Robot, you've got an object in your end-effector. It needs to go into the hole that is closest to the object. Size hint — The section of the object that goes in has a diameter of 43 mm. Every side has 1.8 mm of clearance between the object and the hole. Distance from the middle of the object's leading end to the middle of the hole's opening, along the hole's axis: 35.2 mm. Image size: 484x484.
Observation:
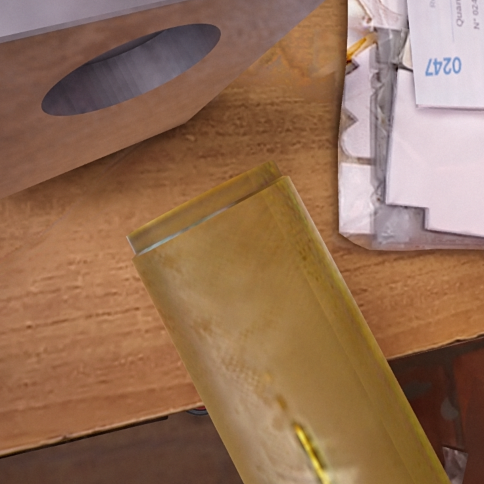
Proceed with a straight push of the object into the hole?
No. Swing the object's tail end 4 degrees to the far side, pivoting on its leading end. Then guide it straight in.
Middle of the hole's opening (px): [137, 72]
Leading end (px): [203, 197]
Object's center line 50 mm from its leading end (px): [296, 378]
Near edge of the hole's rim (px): [122, 44]
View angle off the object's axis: 88 degrees
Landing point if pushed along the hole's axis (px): [137, 71]
